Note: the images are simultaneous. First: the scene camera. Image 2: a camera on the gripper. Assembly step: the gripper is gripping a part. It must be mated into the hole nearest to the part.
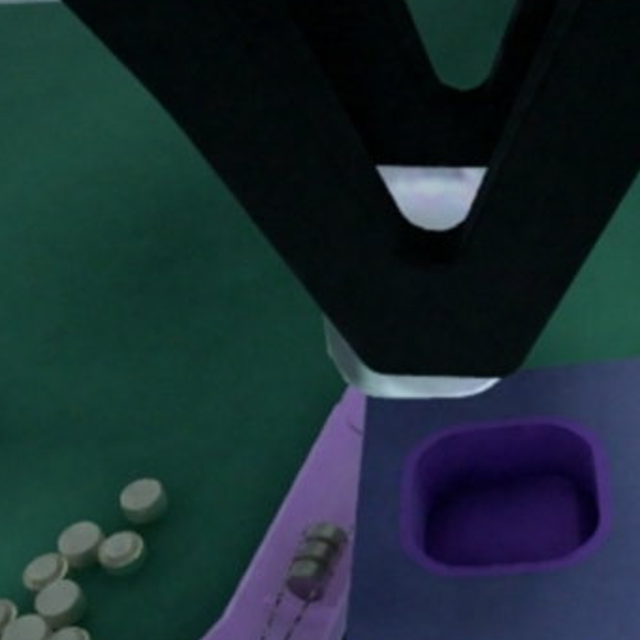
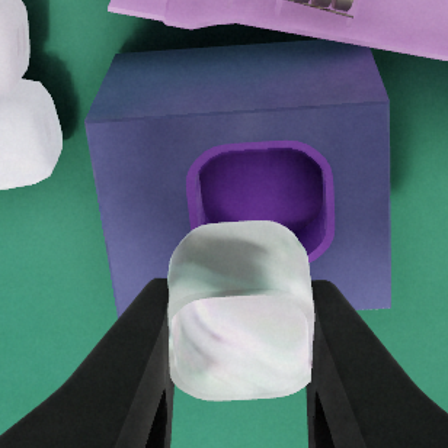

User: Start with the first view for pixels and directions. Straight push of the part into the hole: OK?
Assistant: No. Tilt the part's back end 7° left, pivoting on its leading end. Shift the part 6.0 mm right and 1.9 mm away from the camera. Then push it straight in.
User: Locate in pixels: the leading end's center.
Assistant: [424, 351]
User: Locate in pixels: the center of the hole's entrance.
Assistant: [503, 491]
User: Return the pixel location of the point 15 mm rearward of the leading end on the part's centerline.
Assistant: [419, 231]
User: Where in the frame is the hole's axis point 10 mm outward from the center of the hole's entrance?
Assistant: [494, 434]
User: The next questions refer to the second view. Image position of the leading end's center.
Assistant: [241, 263]
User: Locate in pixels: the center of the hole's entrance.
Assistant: [261, 207]
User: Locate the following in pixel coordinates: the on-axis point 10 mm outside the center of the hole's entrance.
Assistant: [261, 237]
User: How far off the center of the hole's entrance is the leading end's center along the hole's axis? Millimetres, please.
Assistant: 25.8 mm
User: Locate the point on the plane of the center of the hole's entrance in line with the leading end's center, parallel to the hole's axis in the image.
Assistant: [243, 179]
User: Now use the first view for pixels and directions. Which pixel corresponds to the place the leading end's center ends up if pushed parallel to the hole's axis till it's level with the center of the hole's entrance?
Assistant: [457, 511]
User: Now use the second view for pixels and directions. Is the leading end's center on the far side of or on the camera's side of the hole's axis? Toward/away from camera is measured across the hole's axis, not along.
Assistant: camera's side
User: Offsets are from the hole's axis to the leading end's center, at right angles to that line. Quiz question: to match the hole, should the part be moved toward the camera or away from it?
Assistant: Away from it
